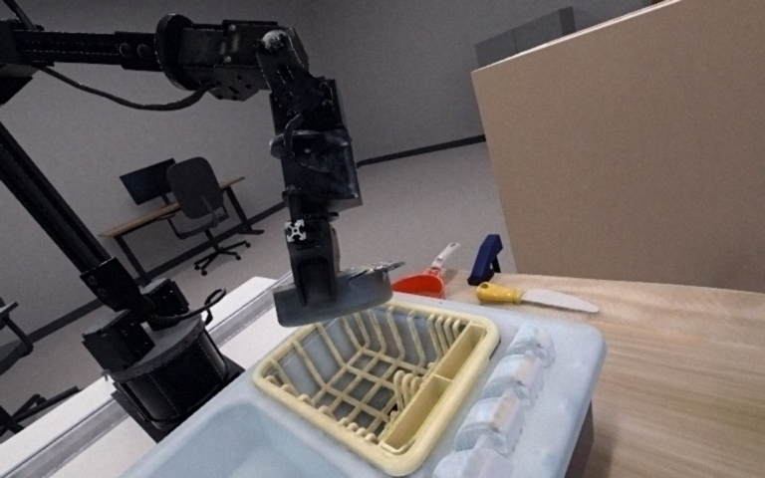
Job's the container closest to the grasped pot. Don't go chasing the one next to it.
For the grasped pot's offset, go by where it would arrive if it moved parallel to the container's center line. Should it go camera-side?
Yes.

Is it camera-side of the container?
No.

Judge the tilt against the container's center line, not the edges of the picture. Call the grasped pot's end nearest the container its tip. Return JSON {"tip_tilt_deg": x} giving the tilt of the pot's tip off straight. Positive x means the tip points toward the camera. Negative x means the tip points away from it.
{"tip_tilt_deg": 24}

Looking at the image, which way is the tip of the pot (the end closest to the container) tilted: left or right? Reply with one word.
left

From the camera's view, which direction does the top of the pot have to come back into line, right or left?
Left
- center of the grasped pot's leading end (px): (338, 313)
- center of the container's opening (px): (364, 349)
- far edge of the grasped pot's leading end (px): (333, 310)
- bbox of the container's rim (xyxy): [253, 293, 495, 462]
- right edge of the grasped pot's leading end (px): (391, 299)
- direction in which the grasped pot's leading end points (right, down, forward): [0.24, 0.97, -0.10]
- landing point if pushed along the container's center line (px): (355, 349)
